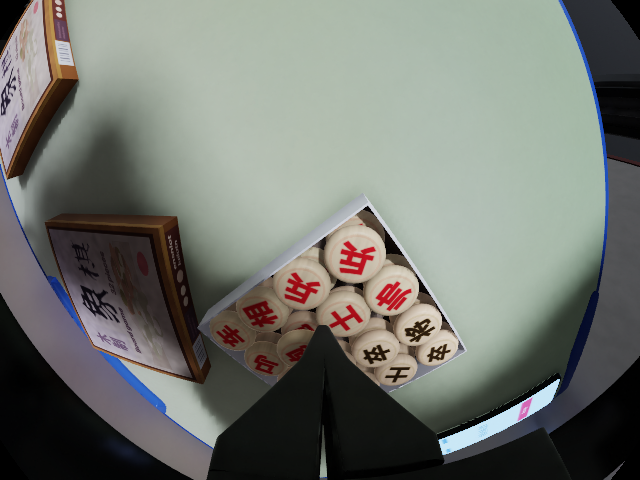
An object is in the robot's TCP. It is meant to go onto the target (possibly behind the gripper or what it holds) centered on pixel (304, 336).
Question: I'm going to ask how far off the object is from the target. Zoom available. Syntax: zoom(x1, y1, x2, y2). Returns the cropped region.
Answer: zoom(260, 280, 360, 380)
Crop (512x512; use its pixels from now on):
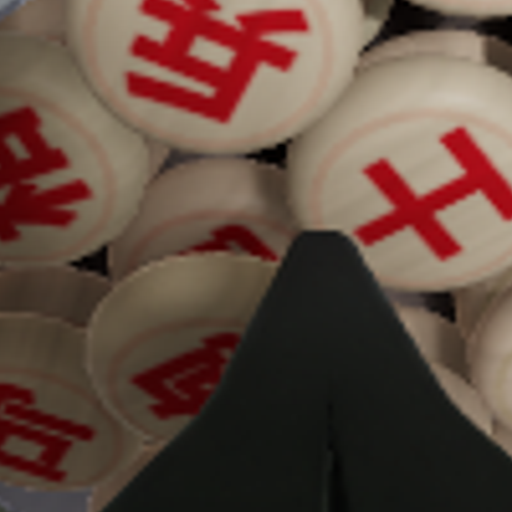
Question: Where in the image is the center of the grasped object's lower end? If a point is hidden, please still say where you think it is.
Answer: (226, 329)
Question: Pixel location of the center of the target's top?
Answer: (227, 287)
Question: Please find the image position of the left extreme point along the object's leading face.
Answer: (99, 315)
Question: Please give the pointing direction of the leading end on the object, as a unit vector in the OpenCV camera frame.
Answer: [0.01, -0.45, 0.89]
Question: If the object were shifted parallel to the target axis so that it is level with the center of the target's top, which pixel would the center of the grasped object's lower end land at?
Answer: (234, 261)
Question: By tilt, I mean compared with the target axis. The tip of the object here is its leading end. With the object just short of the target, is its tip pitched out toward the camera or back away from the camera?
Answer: Out toward the camera
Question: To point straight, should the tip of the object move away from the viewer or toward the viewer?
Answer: away
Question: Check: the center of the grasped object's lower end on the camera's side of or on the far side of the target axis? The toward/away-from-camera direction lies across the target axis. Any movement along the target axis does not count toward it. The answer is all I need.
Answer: camera's side
